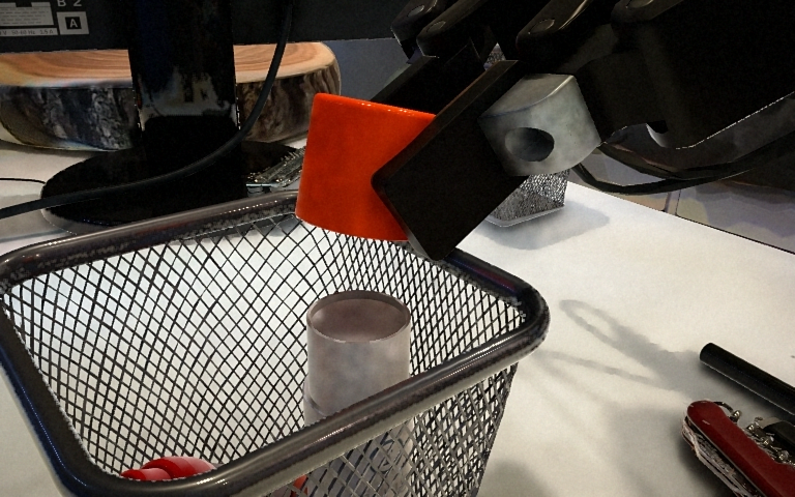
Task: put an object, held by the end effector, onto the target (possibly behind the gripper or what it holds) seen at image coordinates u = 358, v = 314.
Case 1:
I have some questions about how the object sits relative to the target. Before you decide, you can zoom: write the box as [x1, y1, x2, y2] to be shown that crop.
[170, 0, 530, 360]
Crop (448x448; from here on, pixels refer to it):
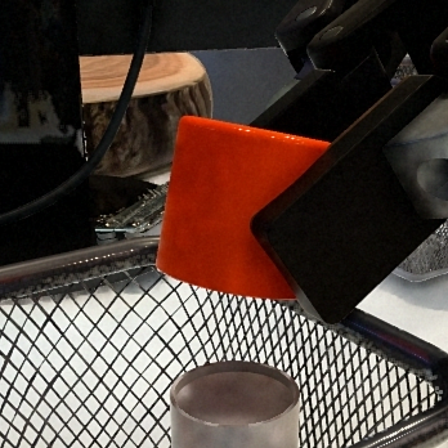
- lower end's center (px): (234, 278)
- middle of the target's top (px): (234, 391)
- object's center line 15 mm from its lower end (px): (250, 191)
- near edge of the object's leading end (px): (237, 295)
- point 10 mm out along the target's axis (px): (235, 342)
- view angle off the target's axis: 59°
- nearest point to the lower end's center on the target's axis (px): (235, 279)
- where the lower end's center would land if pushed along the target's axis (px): (234, 389)
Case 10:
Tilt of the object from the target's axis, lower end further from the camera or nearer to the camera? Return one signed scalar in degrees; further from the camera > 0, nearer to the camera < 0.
-12
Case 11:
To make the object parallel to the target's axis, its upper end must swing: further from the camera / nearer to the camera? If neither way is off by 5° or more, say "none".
nearer
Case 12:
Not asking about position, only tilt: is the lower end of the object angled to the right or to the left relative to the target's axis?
left
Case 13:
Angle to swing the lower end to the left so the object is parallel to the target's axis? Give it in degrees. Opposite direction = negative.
-10
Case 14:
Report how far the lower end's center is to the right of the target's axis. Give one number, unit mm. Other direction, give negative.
-0.1
